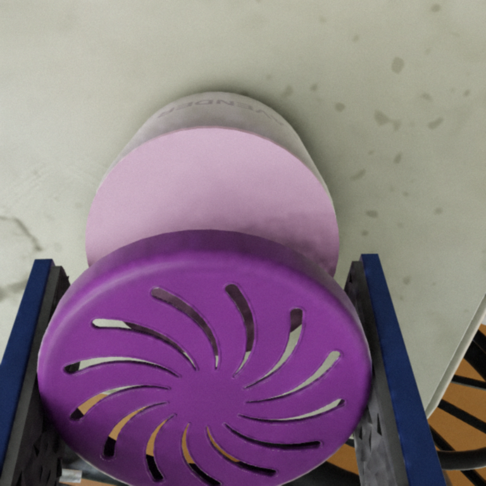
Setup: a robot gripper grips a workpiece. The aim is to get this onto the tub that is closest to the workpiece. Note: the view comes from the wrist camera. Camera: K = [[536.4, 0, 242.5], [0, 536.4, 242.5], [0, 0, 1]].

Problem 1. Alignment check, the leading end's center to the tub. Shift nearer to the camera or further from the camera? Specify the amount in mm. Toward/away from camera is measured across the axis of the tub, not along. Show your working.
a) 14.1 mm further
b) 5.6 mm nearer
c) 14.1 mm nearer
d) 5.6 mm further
Leading end at (207, 367), tub at (213, 253)
Gap along the axis ≈ 22.0 mm
Pushed straight on, it lands at (211, 307)
Its miss has a component of 53.5 px further from the camera
Scale that way ≈ 3.79 px/mm
Offset = 53.5 / 3.79 = 14.1 mm
=> c
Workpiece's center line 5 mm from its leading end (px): (207, 385)
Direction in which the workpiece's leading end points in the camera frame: [-0.03, -0.50, 0.86]
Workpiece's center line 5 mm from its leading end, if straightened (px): (206, 384)
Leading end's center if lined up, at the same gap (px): (209, 306)
